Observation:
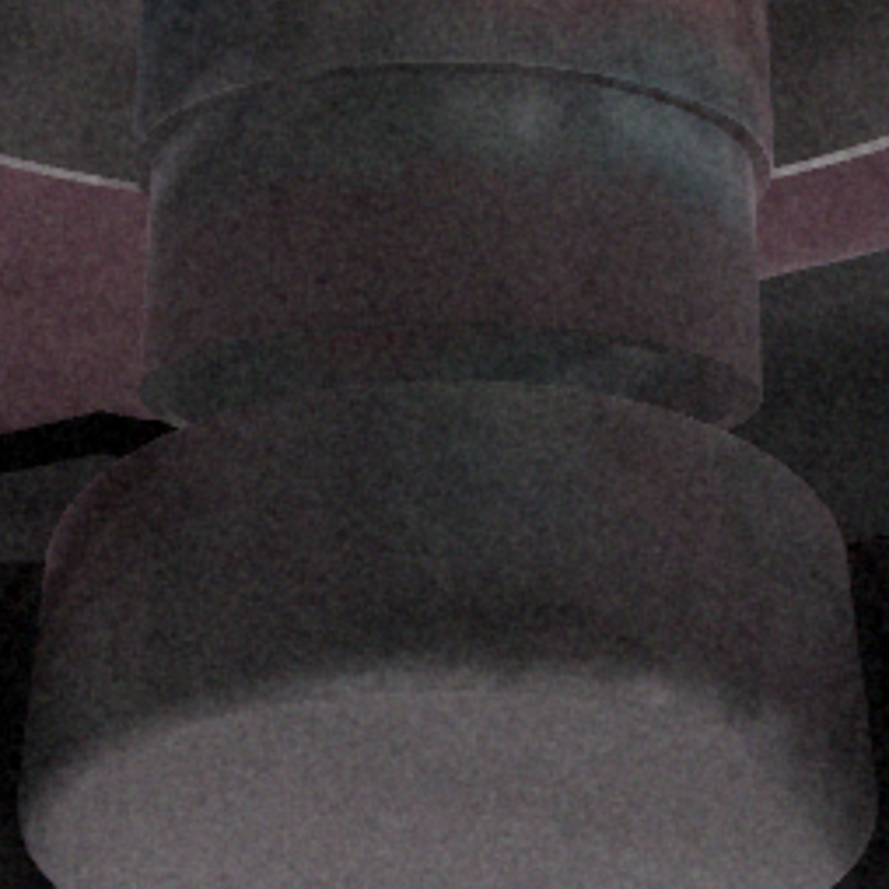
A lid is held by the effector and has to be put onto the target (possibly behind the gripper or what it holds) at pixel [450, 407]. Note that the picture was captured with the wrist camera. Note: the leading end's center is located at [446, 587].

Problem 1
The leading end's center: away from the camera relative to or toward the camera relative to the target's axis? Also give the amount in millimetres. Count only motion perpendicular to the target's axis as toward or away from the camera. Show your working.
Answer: Leading end at [446, 587], target at [450, 407]
Gap along the axis ≈ 13.5 mm
Pushed straight on, it lands at [448, 399]
Its miss has a component of 7.8 px toward the camera
Scale that way ≈ 3.12 px/mm
Offset = 7.8 / 3.12 = 2.5 mm
Answer: 2.5 mm toward
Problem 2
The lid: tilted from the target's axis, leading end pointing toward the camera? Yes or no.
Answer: no
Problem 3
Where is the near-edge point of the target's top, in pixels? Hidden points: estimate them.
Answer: [450, 325]
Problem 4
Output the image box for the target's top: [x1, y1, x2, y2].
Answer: [143, 326, 761, 469]
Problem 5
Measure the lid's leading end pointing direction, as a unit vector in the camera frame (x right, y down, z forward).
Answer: [-0.01, -0.80, 0.60]
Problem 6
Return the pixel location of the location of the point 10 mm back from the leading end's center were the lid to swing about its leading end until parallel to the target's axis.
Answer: [445, 734]
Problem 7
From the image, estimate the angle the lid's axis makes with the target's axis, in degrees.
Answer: 18
